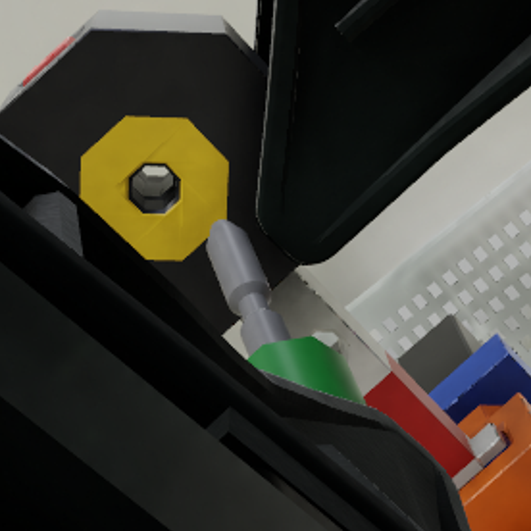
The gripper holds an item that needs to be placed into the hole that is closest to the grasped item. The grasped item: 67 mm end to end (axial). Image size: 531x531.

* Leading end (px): (220, 226)
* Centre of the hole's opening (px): (154, 188)
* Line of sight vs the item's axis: 40°
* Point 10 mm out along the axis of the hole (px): (154, 202)

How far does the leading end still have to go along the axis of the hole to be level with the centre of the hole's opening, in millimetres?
Can't tell exactly from nearly end-on: roughly 0 to 23 mm. A look from the side would help.
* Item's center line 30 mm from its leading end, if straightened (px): (228, 281)
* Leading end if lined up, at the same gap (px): (153, 217)
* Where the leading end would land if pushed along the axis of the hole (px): (216, 197)

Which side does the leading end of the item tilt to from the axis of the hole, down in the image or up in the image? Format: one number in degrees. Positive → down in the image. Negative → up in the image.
-24

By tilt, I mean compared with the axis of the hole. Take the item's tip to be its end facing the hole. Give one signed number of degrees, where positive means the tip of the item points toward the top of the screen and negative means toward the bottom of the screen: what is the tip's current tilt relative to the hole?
24

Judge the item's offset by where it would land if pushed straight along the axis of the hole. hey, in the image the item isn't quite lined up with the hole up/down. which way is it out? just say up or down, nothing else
down

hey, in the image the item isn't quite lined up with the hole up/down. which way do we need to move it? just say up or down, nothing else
up

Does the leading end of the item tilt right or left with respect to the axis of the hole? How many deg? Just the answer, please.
Left, 12°

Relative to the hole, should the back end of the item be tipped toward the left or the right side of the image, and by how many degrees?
Toward the left side, 12 degrees
